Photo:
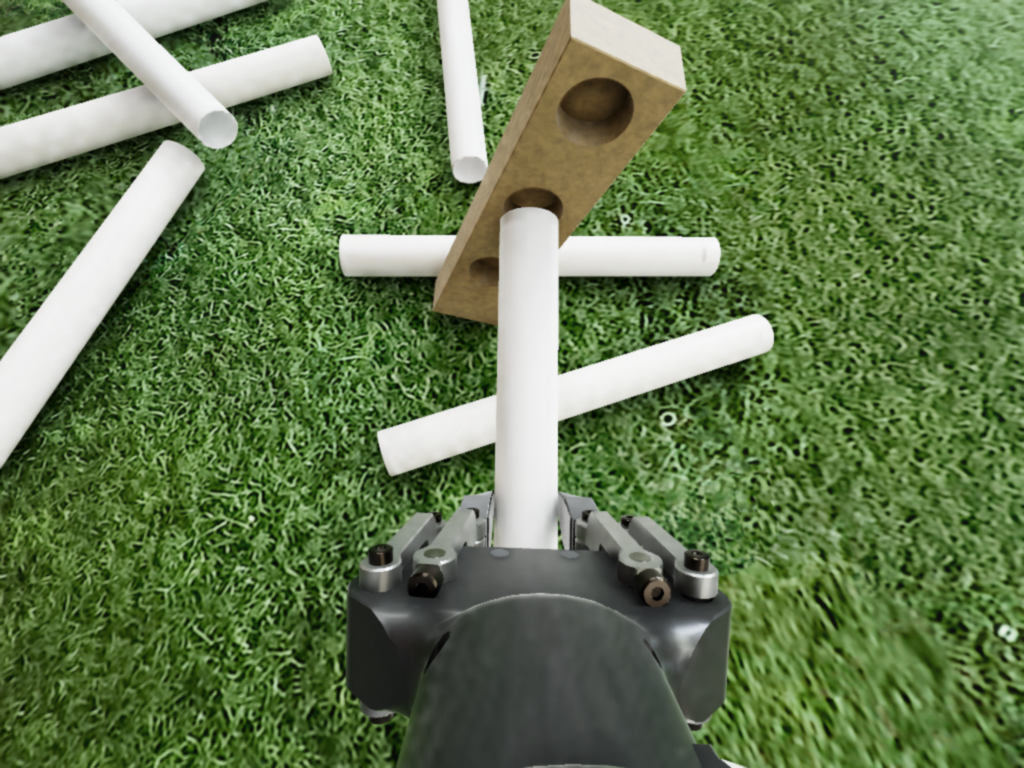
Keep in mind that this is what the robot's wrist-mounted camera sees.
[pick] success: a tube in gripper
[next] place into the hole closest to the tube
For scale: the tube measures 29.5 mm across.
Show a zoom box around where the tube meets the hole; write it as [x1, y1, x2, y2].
[390, 100, 730, 440]
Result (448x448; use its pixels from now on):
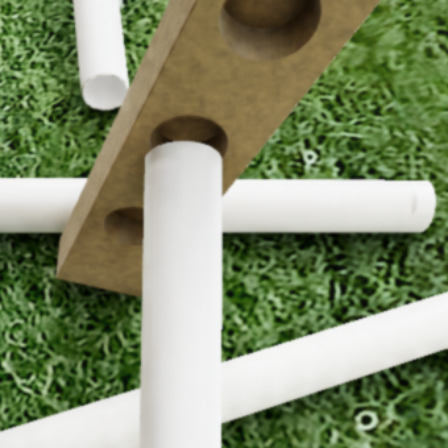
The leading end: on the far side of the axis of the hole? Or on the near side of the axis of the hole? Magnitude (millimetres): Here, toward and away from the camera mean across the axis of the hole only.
Far side, 3.4 mm
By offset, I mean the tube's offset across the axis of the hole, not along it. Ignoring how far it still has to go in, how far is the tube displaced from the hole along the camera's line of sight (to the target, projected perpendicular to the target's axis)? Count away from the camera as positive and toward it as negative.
+3.4 mm
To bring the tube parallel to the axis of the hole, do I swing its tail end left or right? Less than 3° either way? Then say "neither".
neither
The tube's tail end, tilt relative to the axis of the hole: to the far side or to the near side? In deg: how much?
Far side, 14°
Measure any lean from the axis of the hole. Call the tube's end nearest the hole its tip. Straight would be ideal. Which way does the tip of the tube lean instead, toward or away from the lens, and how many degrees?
Toward the lens, 14°
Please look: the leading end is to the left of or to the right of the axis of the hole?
Left
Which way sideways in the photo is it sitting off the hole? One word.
left
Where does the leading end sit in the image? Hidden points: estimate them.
[183, 160]
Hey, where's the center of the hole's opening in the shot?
[188, 145]
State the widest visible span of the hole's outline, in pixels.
79 px
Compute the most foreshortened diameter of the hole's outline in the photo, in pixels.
56 px
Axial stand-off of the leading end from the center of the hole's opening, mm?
4.3 mm
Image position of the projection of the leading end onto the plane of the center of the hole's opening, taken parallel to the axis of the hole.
[183, 151]
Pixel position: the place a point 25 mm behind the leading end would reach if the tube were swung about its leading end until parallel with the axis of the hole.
[182, 214]
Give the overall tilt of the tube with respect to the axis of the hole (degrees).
14°
